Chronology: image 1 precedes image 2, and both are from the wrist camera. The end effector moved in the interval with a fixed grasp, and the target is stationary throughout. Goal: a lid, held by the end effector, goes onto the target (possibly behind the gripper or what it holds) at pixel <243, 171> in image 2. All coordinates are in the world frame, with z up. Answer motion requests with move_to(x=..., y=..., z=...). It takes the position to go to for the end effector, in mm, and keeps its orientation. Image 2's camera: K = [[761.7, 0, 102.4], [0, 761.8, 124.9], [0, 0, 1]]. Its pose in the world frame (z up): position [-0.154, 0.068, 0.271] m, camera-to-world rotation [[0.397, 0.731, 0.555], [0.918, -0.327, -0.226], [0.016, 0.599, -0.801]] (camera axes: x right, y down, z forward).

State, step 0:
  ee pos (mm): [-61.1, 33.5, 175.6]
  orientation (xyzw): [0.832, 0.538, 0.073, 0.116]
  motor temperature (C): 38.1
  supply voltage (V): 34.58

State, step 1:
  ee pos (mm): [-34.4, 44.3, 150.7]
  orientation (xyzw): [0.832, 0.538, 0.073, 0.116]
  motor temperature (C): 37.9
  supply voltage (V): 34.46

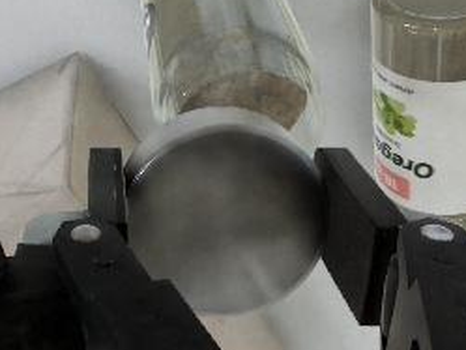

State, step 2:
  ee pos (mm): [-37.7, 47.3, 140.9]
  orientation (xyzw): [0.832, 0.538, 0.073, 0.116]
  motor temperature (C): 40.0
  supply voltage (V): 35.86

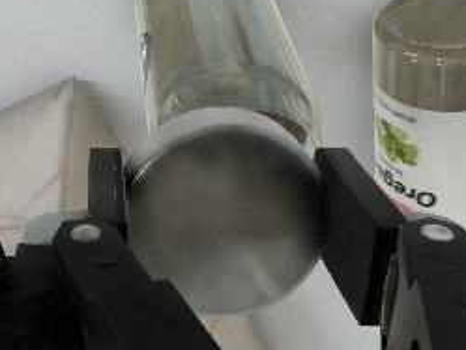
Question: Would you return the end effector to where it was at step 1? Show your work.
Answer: Now at [-37.7, 47.3, 140.9]
Move by [3.3, -3.0, 9.8]
x: -37.7 + 3.3 = -34.4
y: 47.3 - 3.0 = 44.3
z: 140.9 + 9.8 = 150.7
So: move_to(x=-34.4, y=44.3, z=150.7)
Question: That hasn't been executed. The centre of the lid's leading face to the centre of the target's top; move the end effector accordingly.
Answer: move_to(x=-33.4, y=54.5, z=129.3)
